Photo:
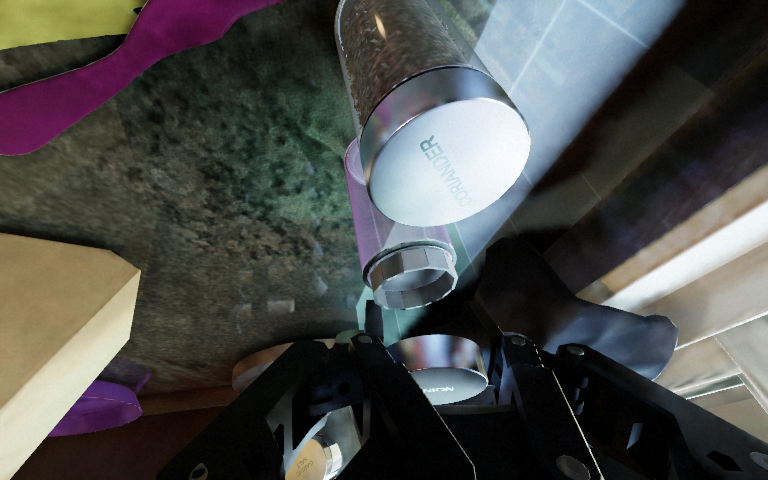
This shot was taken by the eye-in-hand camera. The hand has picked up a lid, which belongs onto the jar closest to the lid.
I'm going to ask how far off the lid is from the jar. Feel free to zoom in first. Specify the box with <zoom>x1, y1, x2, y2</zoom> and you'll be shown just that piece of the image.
<zoom>360, 230, 540, 410</zoom>
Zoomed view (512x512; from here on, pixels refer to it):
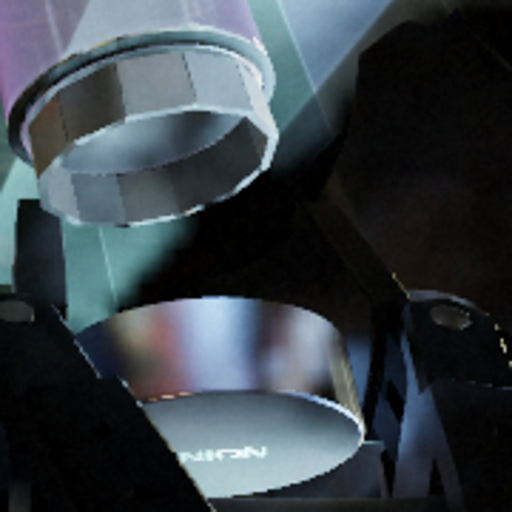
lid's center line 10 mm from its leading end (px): [205, 433]
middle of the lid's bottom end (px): [197, 364]
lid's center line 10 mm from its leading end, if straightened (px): [215, 434]
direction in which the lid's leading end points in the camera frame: [-0.03, -0.74, 0.68]
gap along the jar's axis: 25.0 mm
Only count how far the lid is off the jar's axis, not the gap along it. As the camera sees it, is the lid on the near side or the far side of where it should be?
the far side
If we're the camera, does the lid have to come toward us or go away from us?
toward us
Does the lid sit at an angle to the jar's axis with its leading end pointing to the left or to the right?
right
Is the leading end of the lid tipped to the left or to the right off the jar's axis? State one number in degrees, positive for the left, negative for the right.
-7
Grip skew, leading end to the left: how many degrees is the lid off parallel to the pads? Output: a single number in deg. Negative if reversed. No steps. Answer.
0
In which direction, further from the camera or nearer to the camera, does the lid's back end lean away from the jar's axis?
nearer
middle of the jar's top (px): [157, 172]
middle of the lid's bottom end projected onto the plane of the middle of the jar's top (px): [157, 212]
